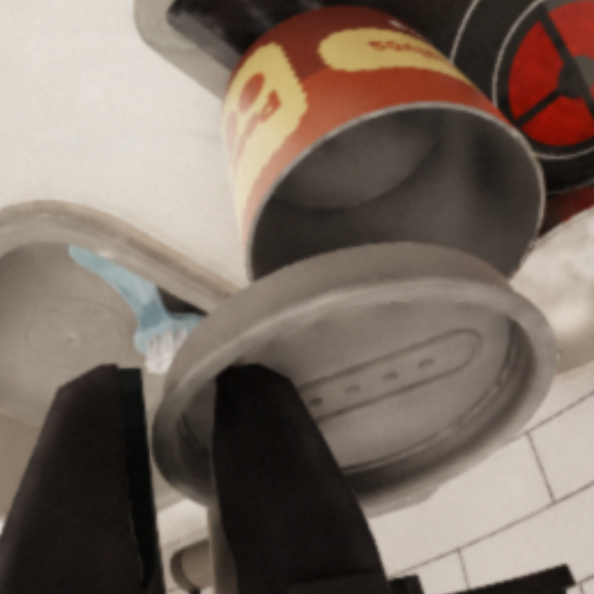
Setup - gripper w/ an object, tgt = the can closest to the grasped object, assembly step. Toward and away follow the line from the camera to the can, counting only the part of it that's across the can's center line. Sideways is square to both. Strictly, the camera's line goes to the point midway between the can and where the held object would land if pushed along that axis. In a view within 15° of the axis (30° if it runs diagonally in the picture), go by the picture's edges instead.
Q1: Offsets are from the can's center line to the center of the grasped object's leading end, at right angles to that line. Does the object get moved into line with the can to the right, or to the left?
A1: right
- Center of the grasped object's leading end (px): (350, 383)
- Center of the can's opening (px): (404, 245)
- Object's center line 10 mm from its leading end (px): (364, 434)
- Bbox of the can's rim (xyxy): [251, 107, 540, 345]
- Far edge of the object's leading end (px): (385, 455)
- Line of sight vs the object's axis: 57.0 deg
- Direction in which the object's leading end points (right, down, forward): [-0.08, -0.75, 0.65]
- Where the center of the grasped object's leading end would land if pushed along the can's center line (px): (315, 261)
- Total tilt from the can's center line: 1.2 deg
